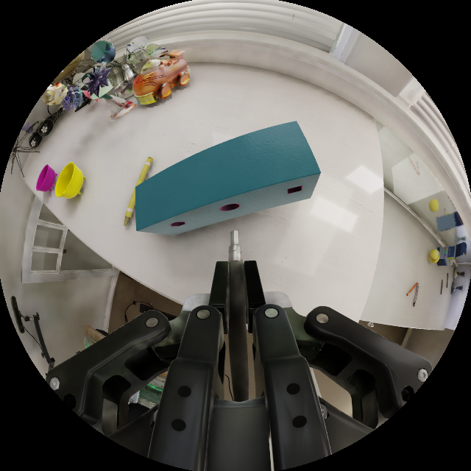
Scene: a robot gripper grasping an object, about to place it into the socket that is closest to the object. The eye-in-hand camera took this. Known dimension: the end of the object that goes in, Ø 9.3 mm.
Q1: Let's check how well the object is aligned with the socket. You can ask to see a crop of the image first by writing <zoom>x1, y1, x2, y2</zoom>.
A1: <zoom>160, 180, 270, 290</zoom>
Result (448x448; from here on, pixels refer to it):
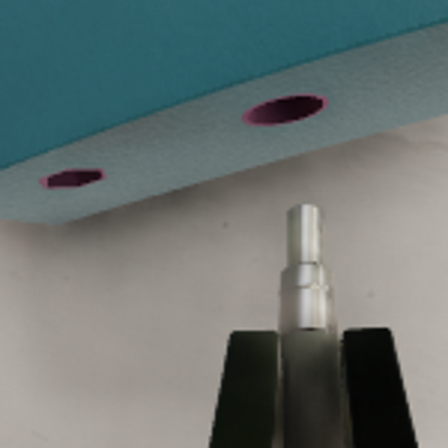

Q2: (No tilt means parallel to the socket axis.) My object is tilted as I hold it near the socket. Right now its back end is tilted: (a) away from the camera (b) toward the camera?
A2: b

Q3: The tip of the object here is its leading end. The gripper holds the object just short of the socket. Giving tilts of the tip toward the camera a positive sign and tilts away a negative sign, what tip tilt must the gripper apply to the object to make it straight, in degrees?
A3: +18°

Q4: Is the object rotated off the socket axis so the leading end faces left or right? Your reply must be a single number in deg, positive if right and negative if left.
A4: 8
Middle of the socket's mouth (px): (285, 111)
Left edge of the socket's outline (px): (246, 119)
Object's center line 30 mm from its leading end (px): (311, 388)
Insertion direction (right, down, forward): [-0.19, -0.97, 0.13]
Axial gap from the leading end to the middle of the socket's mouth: 17.9 mm
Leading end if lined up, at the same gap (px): (305, 211)
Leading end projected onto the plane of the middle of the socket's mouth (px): (285, 111)
